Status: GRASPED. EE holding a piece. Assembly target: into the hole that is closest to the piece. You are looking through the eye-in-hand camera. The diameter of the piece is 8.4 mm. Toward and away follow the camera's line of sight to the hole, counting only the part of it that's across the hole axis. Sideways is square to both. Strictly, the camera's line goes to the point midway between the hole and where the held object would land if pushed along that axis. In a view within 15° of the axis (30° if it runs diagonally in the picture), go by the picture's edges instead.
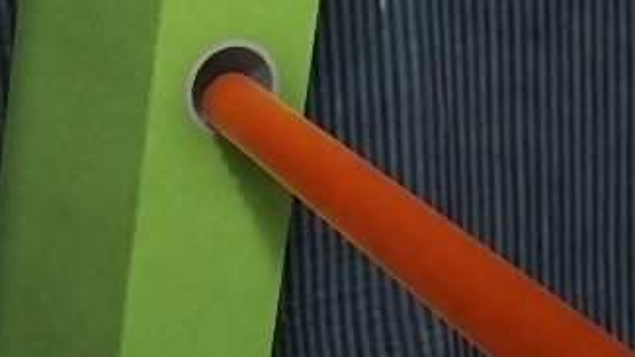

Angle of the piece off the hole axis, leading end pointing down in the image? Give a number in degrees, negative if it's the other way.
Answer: -3

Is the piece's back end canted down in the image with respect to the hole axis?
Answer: Yes

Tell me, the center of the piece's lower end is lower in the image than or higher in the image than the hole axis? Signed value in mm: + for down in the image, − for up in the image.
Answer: 2

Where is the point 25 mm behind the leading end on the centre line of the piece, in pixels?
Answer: (301, 156)

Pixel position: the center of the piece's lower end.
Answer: (229, 101)

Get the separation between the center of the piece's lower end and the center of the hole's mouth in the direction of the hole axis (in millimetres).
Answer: 1

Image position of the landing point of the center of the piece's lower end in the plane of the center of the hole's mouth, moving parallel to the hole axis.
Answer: (226, 98)

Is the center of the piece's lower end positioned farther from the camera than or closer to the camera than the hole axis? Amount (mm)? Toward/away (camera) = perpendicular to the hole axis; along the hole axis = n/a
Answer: 0 mm

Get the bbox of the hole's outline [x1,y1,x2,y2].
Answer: [191, 46, 272, 132]

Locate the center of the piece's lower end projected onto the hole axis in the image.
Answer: (236, 91)

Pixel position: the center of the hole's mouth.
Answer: (232, 89)

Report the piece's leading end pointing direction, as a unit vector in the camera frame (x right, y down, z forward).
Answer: [-0.28, -0.19, 0.94]

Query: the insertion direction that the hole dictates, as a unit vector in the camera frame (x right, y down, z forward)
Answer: [-0.36, -0.18, 0.92]

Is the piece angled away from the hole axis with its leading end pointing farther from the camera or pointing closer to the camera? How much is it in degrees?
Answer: 4° farther

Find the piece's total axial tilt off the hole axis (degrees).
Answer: 5
